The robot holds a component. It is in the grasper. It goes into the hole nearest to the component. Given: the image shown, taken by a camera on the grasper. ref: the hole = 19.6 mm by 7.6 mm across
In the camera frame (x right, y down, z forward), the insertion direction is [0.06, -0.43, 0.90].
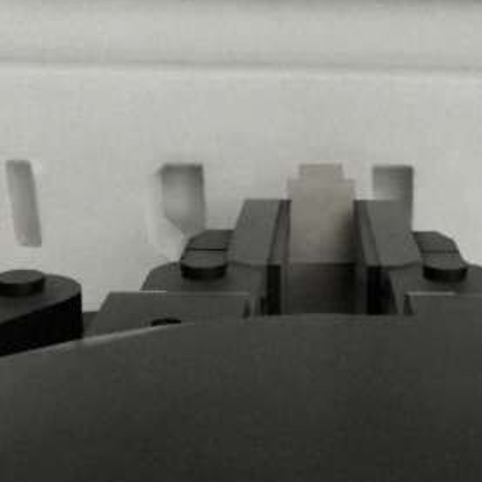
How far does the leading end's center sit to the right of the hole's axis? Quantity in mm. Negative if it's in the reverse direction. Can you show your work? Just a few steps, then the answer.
Leading end at [321, 218], hole at [390, 218]
Gap along the axis ≈ 15.7 mm
Pushed straight in, it lands at [329, 180]
Its miss has a component of 65.9 px to the left
Scale that way ≈ 5.83 px/mm
Offset = 65.9 / 5.83 = 11.3 mm
Final answer: -11.3
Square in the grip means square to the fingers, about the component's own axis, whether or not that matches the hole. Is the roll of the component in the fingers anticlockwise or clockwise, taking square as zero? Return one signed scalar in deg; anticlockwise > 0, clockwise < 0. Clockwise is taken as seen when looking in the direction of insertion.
1
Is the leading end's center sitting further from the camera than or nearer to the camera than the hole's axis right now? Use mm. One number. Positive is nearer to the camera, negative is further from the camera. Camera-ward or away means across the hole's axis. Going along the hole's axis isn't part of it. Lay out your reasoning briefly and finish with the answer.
Leading end at [321, 218], hole at [390, 218]
Gap along the axis ≈ 15.7 mm
Pushed straight in, it lands at [329, 180]
Its miss has a component of 28.2 px nearer to the camera
Scale that way ≈ 5.34 px/mm
Offset = 28.2 / 5.34 = 5.3 mm
Final answer: 5.3
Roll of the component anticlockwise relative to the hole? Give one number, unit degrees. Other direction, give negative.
-1
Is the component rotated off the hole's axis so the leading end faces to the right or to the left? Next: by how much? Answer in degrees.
6° left
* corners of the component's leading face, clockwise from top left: [299, 164], [343, 164], [342, 270], [300, 270]
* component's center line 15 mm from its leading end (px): [321, 260]
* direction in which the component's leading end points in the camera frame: [-0.04, -0.43, 0.90]
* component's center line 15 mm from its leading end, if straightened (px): [311, 261]
